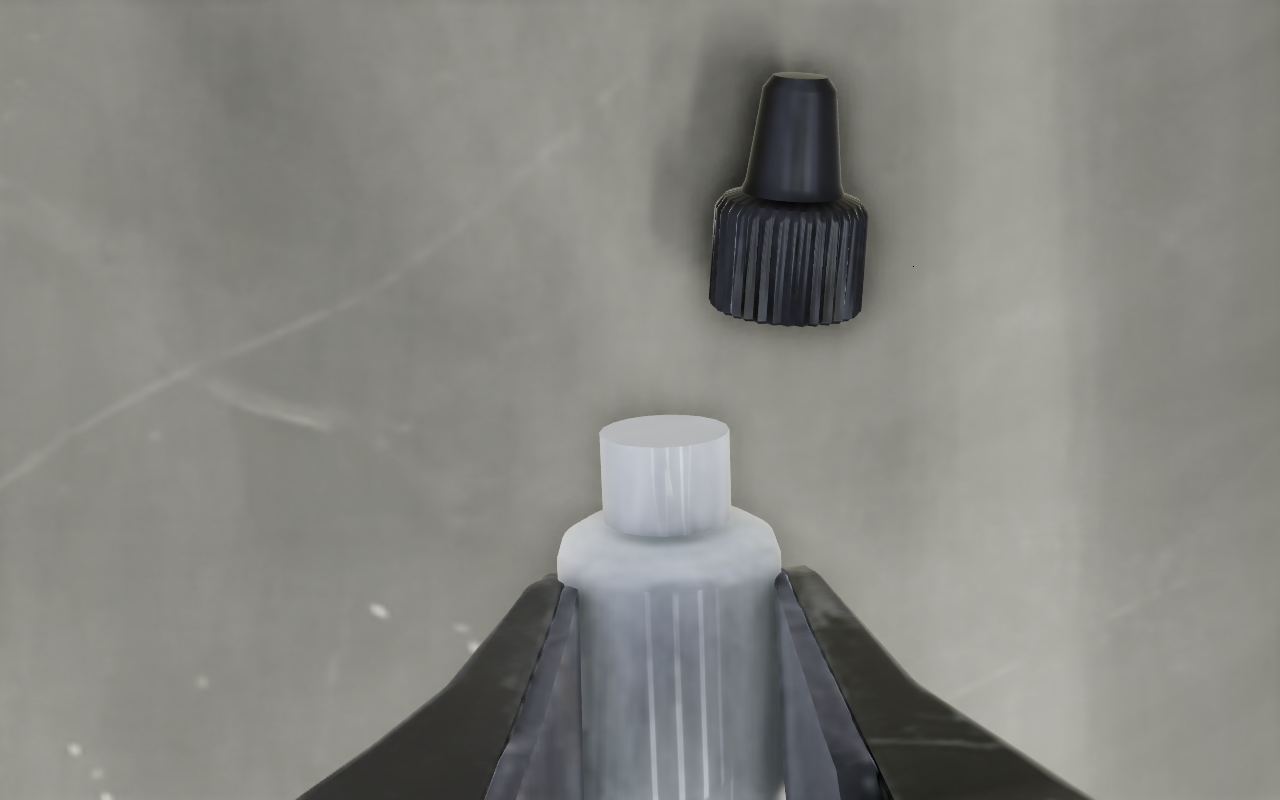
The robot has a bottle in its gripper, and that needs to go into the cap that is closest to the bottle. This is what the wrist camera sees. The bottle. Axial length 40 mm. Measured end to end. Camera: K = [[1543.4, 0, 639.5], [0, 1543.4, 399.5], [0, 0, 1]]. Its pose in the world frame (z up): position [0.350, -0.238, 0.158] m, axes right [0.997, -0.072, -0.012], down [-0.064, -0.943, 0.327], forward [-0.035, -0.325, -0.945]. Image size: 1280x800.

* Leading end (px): [664, 430]
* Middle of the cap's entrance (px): [784, 307]
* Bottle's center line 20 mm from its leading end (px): [671, 635]
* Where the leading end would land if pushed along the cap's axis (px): [667, 366]
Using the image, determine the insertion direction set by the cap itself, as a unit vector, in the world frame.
[0.11, 0.99, 0.00]
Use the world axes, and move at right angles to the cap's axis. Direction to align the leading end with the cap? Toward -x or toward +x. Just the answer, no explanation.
+x
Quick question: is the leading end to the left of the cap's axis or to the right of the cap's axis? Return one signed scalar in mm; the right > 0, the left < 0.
-10.9
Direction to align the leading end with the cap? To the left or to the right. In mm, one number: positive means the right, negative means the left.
10.9
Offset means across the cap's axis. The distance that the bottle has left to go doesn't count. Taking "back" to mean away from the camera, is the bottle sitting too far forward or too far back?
too far forward
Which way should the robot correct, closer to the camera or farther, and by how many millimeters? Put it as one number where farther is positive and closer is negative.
+22.6 mm
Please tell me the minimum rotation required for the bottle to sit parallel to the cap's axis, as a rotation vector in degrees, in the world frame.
[5, -1, -5]
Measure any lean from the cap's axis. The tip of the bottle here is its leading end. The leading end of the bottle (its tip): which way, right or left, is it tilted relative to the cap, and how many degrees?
Left, 4.8°
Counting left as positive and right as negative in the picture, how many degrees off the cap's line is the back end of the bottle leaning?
-4.8°
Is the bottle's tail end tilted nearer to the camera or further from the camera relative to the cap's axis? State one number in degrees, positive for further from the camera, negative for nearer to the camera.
-5.1
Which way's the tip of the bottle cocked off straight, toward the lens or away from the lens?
Away
